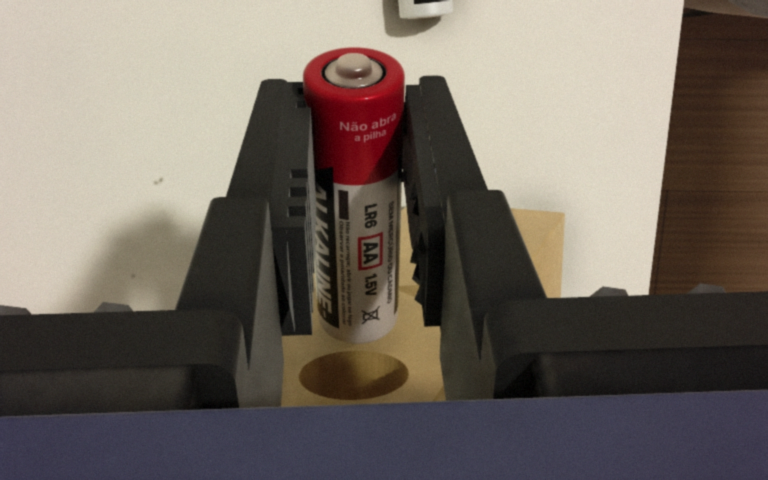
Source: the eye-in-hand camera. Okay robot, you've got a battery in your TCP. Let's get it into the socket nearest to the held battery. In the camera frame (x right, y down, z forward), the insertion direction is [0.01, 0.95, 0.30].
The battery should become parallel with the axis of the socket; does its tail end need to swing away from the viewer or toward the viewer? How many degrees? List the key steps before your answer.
If it were straight, the battery would be seen about 68° from end-on
It's seen about 43° from end-on
Its tail end leans 68 - 43 = 25° toward the viewer, so its leading end points away from the viewer
So: 25 degrees away
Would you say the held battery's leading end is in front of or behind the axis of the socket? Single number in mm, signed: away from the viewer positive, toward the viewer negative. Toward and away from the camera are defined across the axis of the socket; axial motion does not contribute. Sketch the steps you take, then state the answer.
Leading end at [357, 316], socket at [353, 373]
Gap along the axis ≈ 5.3 mm
Pushed straight in, it lands at [358, 344]
Its miss has a component of 29.4 px away from the viewer
Scale that way ≈ 2.53 px/mm
Offset = 29.4 / 2.53 = 11.6 mm
So: 11.6
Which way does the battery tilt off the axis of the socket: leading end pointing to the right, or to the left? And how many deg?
0 degrees
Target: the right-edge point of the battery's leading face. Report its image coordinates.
[398, 315]
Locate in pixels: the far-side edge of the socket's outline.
[353, 350]
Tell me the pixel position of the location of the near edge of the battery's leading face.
[358, 346]
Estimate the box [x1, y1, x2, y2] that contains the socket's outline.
[299, 350, 408, 400]
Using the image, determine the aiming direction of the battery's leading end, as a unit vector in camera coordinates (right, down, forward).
[-0.01, 0.75, 0.67]
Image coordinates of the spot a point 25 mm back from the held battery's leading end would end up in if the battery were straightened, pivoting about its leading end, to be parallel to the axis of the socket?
[354, 176]
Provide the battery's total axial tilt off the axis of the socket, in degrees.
24
